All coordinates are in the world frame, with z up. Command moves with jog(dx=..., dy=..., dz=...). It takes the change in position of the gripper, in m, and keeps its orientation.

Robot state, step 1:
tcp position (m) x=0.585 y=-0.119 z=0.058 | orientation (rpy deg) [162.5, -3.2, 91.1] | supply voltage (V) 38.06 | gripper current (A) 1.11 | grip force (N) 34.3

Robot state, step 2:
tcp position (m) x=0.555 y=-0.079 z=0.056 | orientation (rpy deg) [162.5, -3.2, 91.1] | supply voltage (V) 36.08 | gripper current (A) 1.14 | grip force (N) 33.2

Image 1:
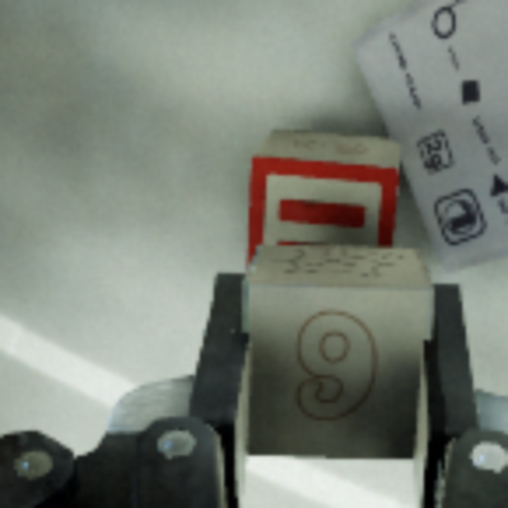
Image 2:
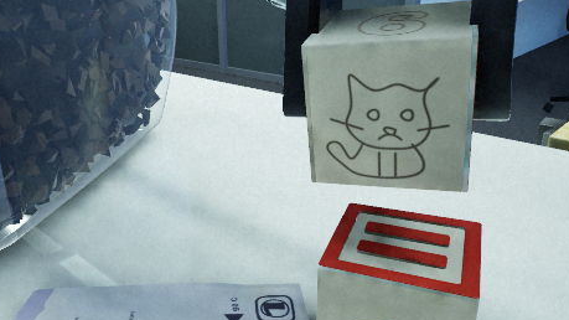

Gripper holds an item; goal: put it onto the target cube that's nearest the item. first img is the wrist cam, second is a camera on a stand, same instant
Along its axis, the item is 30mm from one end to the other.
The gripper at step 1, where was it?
x=0.585 y=-0.119 z=0.058
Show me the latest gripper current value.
1.14 A
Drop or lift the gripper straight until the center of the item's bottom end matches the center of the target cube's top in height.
jog(dx=0.000, dy=0.000, dz=-0.014)
